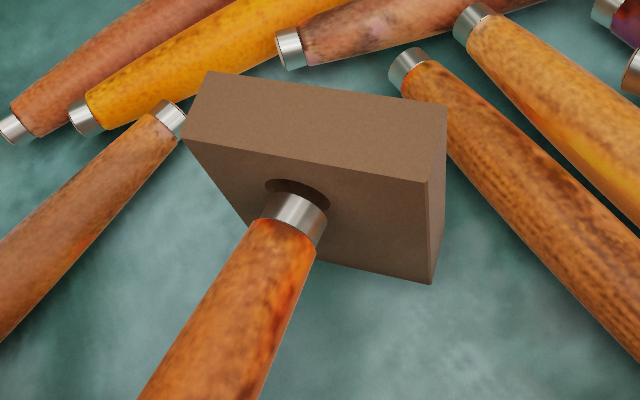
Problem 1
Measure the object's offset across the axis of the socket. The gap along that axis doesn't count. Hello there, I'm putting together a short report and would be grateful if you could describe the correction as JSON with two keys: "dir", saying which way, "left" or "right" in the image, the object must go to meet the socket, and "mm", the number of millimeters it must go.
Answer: {"dir": "left", "mm": 2.0}
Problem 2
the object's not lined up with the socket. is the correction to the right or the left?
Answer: to the left
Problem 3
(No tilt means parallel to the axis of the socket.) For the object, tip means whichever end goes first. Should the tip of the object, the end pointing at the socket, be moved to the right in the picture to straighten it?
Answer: No
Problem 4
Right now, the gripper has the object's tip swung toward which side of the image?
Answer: Right
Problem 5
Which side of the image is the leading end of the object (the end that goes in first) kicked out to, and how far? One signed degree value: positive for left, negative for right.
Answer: -8°
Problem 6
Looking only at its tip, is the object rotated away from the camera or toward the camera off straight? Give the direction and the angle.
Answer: Away from the camera, 4°
